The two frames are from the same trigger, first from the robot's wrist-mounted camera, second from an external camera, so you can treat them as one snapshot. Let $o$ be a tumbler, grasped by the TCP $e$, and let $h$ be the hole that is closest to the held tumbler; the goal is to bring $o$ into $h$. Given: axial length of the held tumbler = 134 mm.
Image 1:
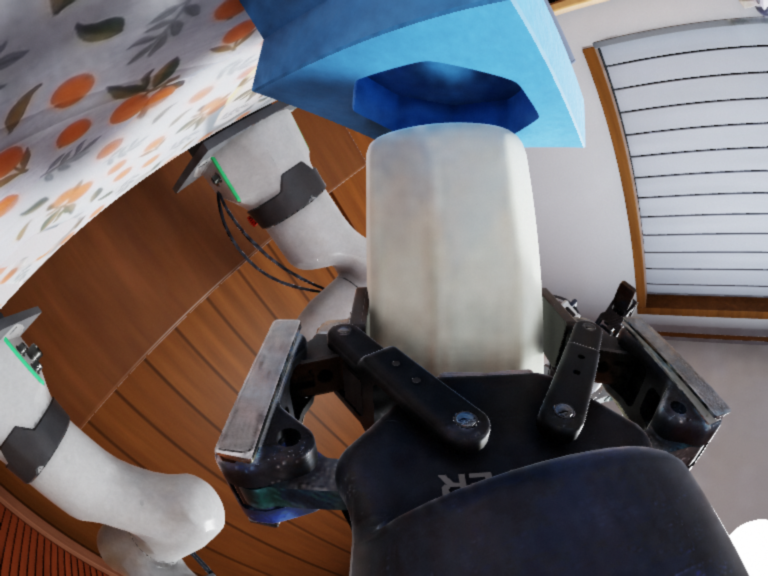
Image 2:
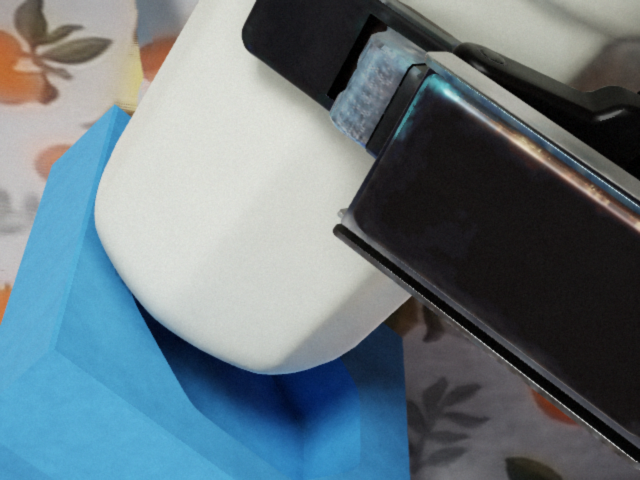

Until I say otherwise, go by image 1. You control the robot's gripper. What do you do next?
Swing the tumbler's tail end 9 degrees left and 7 degrees toward the camera, pivoting on its leading end. Move the tumbler 1 mm left and 19 mm toward the camera. Then slide it straight in.
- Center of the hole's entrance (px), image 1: [443, 110]
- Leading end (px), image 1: [442, 140]
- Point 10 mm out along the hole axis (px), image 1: [441, 133]
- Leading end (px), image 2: [218, 264]
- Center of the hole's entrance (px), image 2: [252, 345]
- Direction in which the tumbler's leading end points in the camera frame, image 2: [-0.55, 0.65, 0.52]
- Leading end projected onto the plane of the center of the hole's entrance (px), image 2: [201, 279]
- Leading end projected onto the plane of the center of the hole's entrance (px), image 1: [443, 127]
